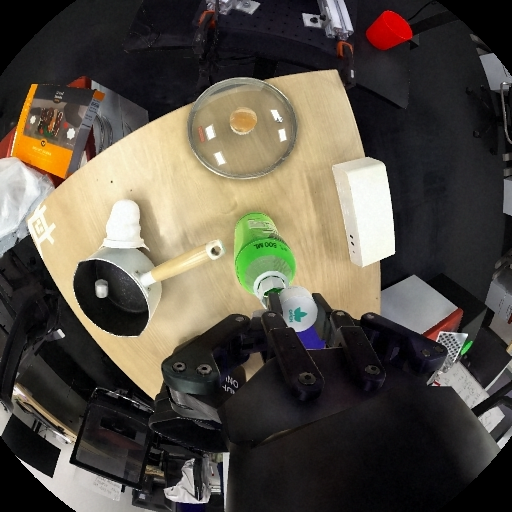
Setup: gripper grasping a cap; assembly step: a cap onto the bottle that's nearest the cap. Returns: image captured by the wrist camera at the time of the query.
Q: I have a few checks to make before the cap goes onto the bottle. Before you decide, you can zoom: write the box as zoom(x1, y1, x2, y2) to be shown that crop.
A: zoom(230, 250, 340, 360)
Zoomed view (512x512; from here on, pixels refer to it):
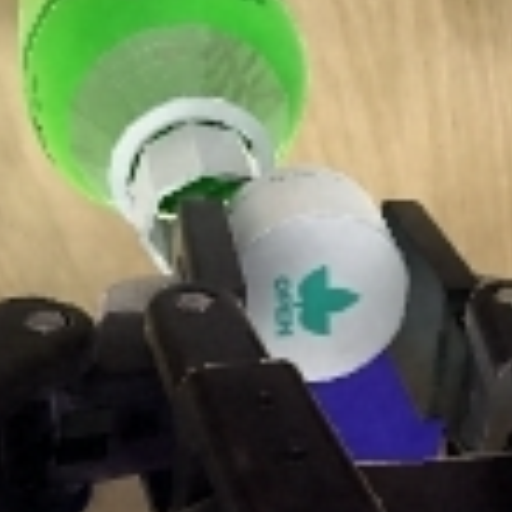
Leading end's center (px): [296, 245]
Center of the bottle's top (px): [208, 227]
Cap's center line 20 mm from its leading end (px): [316, 300]
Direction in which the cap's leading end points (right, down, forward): [0.01, -0.22, 0.98]
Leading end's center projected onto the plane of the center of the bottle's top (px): [285, 216]
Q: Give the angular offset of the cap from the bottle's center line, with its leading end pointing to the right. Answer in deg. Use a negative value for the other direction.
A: 1.8
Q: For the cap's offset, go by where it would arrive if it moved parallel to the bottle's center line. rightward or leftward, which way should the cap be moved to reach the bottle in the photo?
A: leftward
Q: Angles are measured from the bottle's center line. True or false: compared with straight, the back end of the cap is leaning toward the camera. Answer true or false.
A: true
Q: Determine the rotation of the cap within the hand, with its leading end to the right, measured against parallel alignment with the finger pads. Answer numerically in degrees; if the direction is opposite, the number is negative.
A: 0.6
